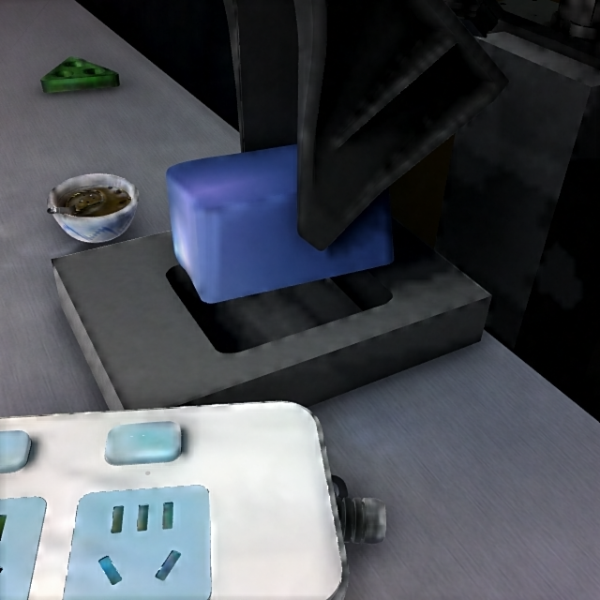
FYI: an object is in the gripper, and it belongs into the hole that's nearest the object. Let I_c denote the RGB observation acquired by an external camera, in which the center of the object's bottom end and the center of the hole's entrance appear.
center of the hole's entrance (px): [277, 284]
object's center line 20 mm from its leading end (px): [275, 208]
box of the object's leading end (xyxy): [171, 216, 398, 307]
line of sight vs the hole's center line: 54°
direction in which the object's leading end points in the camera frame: [0.06, 0.89, 0.46]
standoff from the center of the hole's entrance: 11.0 mm
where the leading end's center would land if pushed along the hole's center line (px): [278, 279]
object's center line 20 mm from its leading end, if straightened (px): [280, 211]
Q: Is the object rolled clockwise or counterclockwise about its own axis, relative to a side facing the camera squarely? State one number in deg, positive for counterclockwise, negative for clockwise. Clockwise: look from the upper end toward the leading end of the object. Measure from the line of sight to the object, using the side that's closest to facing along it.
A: 17
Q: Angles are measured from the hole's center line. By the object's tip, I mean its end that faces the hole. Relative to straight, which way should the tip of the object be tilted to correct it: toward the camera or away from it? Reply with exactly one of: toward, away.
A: away
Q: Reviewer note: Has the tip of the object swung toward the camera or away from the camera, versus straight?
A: The tip has swung 10° toward the camera.
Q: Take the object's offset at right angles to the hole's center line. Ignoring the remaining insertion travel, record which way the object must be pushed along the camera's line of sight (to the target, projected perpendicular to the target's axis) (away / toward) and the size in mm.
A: Toward, 3.2 mm
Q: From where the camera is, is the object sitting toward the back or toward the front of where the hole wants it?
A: back
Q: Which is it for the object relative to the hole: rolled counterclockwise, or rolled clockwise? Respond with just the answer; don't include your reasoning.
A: clockwise
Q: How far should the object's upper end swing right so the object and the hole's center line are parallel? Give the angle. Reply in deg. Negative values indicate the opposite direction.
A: 6
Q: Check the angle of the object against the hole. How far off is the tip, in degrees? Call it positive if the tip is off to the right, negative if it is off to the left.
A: +6°
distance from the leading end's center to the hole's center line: 3.3 mm
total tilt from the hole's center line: 11°
